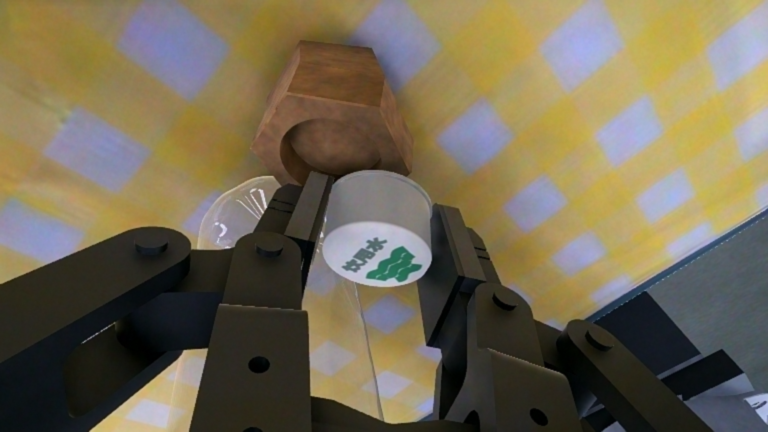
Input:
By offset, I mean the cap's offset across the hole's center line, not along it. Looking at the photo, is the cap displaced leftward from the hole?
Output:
No
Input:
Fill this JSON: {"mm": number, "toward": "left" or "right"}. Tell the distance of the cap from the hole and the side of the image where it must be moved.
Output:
{"mm": 17.2, "toward": "left"}
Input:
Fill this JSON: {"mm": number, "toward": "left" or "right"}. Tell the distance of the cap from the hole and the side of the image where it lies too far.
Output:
{"mm": 17.2, "toward": "right"}
